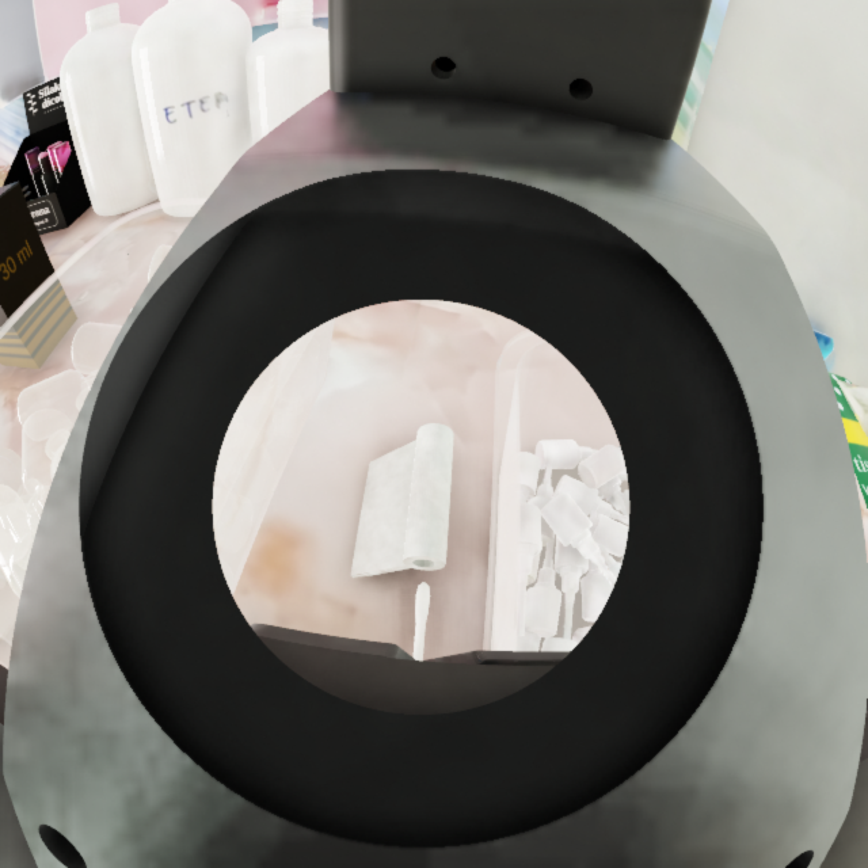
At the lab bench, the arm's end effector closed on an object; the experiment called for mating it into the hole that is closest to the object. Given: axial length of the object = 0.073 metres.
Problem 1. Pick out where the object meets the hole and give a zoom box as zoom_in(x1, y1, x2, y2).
zoom_in(370, 530, 510, 670)
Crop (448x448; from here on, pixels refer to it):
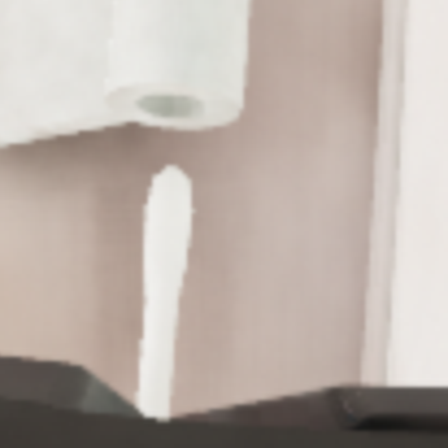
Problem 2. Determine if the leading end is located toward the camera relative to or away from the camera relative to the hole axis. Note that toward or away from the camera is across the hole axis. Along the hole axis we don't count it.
Away
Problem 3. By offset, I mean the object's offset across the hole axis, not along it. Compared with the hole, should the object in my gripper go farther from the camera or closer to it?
It should go closer to the camera.
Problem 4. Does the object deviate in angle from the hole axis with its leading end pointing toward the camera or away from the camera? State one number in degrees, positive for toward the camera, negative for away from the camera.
0
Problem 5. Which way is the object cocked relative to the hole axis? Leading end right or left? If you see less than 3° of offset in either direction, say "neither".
neither
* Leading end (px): (172, 168)
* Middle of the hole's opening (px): (173, 106)
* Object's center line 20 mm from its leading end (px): (156, 374)
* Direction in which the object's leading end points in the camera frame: [0.07, -0.80, 0.59]
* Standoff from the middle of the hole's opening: 4.6 mm
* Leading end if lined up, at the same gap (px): (168, 153)
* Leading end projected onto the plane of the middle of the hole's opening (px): (176, 123)
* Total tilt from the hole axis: 0°
